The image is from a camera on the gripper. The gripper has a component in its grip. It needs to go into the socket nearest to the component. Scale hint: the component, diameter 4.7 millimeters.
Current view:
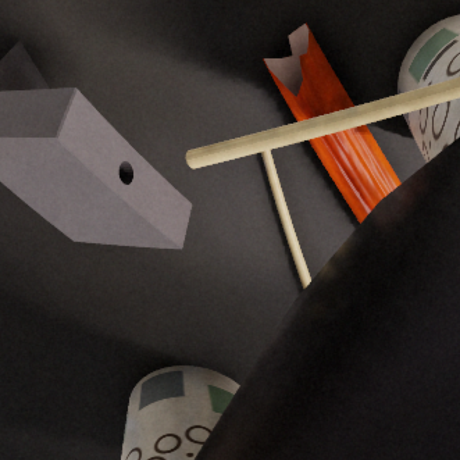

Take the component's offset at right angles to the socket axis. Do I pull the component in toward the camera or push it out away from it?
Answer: Pull it in toward the camera, 1.4 mm.
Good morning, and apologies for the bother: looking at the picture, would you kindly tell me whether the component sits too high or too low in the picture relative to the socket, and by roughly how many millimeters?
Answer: Too high, by 3.2 mm
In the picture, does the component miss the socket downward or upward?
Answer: It misses upward in the picture.
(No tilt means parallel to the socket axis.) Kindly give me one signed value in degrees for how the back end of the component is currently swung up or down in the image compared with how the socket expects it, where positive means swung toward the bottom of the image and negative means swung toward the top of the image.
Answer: -11°
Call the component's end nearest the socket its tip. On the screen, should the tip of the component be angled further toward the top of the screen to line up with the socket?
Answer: Yes
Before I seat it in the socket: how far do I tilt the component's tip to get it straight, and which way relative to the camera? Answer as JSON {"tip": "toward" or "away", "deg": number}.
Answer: {"tip": "away", "deg": 10}
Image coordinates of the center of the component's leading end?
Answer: (189, 160)
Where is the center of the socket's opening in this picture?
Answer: (126, 173)
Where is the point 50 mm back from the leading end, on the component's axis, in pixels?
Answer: (367, 113)
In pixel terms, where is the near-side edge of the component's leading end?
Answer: (185, 159)
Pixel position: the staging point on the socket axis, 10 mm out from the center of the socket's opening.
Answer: (153, 173)
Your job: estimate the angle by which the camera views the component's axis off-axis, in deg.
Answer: 64 degrees
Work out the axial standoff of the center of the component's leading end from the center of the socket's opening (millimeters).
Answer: 21.5 mm
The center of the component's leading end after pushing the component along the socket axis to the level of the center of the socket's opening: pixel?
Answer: (128, 160)
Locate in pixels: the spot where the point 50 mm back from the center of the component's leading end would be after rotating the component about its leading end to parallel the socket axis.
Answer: (364, 152)
